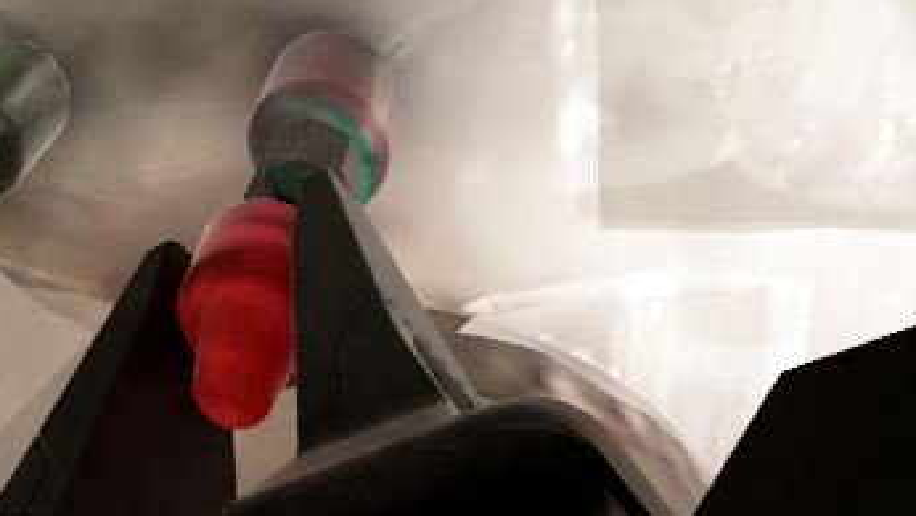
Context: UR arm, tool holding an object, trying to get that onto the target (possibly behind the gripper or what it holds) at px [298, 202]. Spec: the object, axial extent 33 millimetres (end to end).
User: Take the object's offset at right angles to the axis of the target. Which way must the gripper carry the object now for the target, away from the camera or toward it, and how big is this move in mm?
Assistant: Toward the camera, 2.0 mm.

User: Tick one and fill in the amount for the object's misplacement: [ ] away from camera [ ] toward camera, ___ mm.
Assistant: Away from camera, 2.0 mm

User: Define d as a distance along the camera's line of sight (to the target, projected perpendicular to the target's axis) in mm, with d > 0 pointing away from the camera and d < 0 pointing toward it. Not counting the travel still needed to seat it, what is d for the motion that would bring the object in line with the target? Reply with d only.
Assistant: -2.0
